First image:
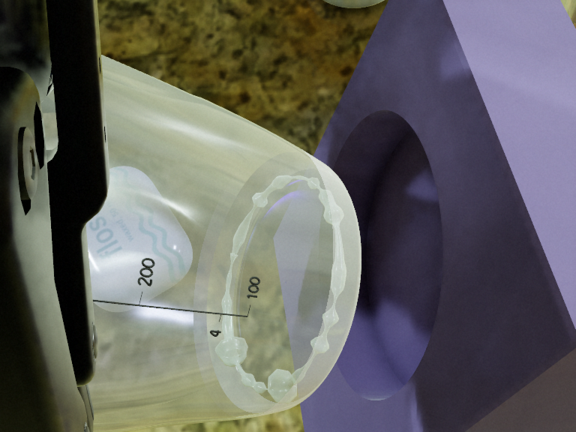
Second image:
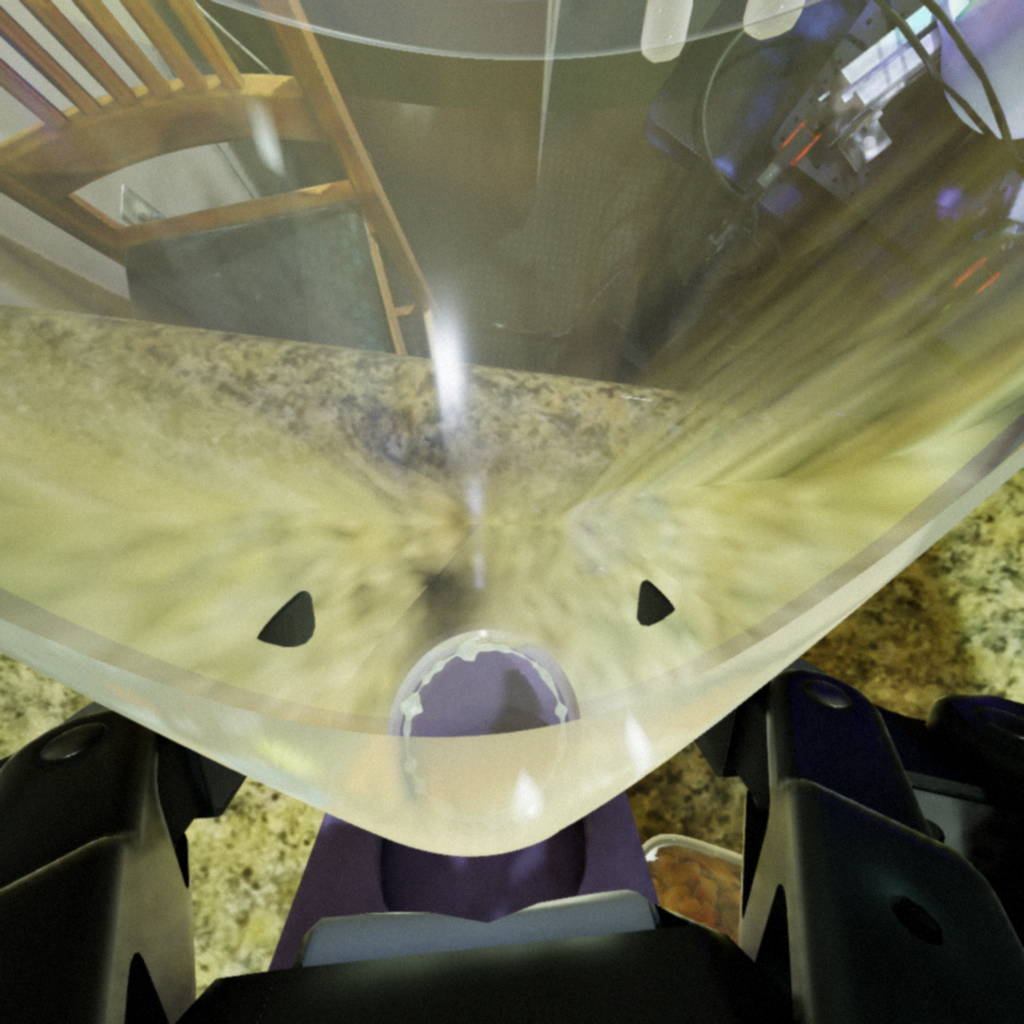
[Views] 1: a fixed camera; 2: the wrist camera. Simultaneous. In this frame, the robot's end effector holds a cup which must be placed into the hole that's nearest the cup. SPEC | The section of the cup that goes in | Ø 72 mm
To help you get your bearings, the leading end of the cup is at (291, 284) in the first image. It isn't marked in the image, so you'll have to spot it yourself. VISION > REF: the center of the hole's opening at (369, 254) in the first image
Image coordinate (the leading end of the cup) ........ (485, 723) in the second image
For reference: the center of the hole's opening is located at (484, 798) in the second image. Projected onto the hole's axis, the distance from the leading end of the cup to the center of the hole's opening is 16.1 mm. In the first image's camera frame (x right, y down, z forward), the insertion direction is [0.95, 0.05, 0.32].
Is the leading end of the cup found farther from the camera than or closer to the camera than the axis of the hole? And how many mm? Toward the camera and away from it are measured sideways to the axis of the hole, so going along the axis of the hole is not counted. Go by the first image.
14 mm farther
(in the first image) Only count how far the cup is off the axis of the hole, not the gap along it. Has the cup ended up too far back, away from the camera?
Yes
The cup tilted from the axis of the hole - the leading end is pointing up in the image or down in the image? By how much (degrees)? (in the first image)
8° down
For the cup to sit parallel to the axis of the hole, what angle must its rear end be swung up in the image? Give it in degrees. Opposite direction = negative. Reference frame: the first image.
-8
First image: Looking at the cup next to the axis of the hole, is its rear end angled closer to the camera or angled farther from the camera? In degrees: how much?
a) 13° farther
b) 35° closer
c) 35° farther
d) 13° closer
d
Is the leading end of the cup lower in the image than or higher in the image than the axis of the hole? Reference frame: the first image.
Lower
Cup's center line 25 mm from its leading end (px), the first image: (207, 269)
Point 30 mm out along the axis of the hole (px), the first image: (257, 250)
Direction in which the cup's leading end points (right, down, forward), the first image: [0.84, 0.20, 0.50]
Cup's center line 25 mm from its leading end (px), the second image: (484, 693)
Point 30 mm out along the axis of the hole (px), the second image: (483, 744)
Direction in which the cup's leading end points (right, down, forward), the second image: [-0.03, 0.77, 0.64]
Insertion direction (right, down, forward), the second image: [-0.02, 0.91, 0.42]
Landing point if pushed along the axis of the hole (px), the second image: (486, 750)
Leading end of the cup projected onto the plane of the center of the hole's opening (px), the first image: (347, 285)
